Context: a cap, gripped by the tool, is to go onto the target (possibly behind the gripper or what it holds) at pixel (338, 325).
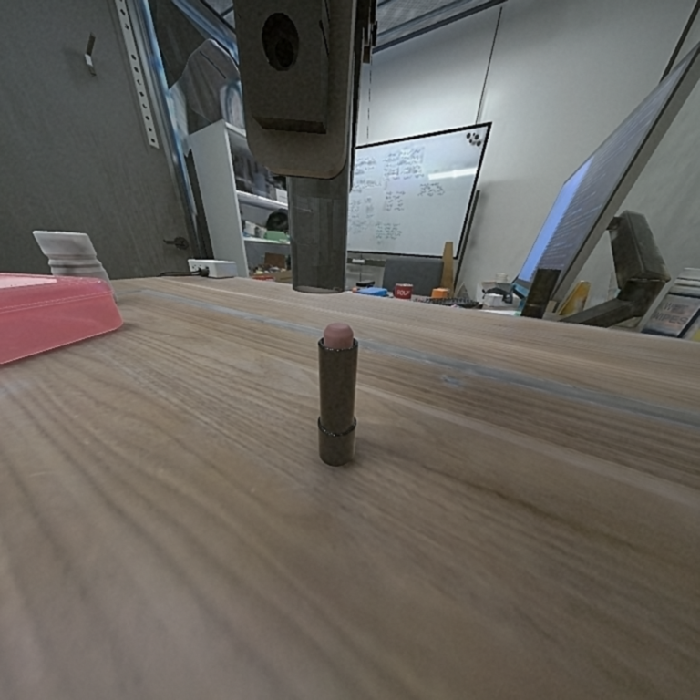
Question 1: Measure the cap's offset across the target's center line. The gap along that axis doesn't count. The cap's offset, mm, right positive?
-7.0 mm
